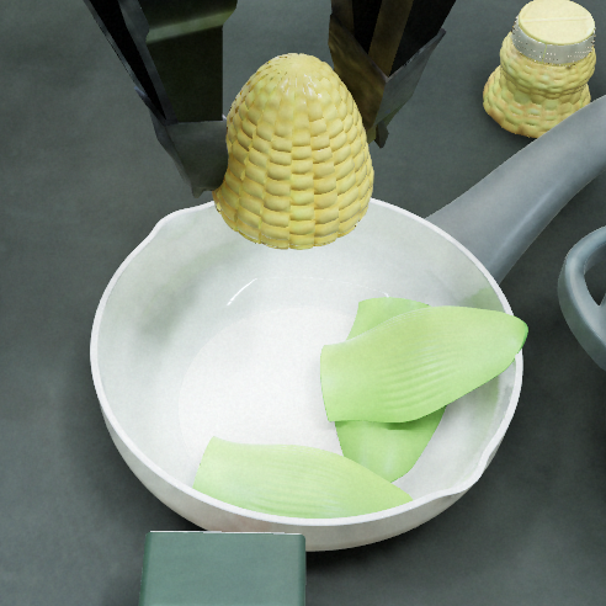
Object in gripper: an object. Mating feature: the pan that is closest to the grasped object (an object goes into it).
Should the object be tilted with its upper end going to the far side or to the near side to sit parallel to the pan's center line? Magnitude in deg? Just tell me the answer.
0°
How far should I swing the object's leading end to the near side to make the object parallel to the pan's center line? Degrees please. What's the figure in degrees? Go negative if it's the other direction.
0
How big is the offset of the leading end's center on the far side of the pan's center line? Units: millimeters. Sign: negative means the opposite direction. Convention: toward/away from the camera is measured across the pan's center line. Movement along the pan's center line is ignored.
10.2
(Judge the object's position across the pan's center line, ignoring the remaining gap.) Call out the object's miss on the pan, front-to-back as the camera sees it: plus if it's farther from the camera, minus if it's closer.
+10.2 mm
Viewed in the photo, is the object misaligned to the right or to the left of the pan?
Left
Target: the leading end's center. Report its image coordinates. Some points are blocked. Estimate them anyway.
(291, 194)
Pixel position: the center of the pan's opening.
(305, 340)
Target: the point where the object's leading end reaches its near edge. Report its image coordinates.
(288, 252)
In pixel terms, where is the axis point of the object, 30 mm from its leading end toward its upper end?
(295, 94)
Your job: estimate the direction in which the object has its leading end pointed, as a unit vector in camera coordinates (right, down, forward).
[-0.03, 0.57, 0.82]
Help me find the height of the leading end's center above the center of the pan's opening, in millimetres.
43.3 mm
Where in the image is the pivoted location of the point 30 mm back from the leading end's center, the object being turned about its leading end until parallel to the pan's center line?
(295, 93)
